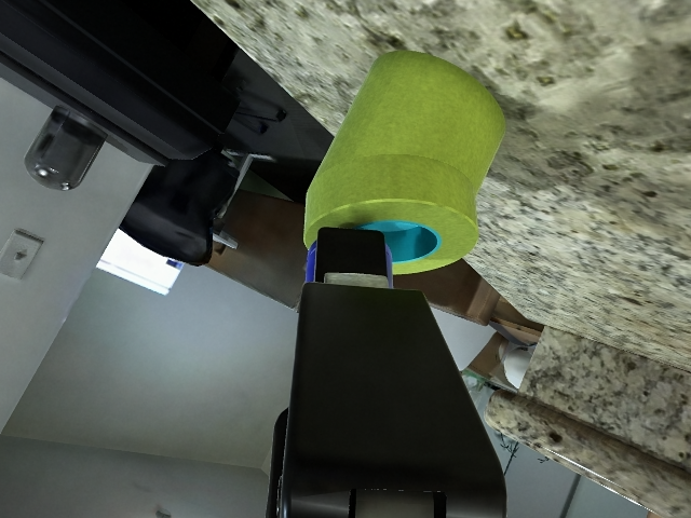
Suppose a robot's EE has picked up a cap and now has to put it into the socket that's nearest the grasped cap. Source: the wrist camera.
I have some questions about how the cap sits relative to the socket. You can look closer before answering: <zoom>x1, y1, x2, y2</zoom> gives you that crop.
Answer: <zoom>220, 70, 520, 370</zoom>
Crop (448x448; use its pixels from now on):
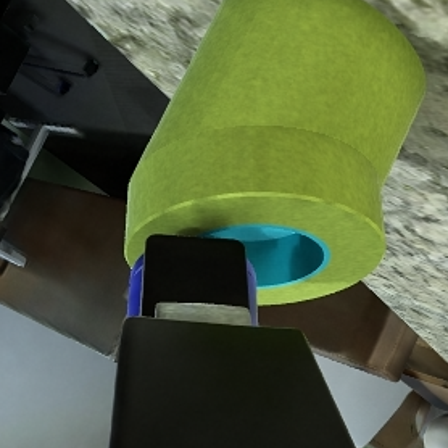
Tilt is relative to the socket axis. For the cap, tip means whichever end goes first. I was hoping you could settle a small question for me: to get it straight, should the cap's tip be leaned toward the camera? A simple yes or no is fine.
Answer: Yes
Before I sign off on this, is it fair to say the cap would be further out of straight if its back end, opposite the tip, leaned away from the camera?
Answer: No
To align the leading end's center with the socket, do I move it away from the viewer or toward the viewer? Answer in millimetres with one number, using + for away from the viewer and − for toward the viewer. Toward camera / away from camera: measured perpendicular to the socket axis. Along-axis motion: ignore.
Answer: +4.1
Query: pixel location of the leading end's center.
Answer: (193, 282)
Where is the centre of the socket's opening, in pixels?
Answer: (253, 259)
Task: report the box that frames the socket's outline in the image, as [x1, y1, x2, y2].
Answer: [183, 227, 324, 286]
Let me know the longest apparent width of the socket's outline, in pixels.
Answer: 141
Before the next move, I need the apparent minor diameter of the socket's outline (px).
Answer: 59
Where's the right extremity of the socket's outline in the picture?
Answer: (323, 259)
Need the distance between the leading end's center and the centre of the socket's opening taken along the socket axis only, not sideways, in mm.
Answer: 8.0
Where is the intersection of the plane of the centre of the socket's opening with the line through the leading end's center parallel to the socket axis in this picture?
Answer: (193, 252)
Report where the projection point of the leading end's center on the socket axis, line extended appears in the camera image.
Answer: (253, 288)
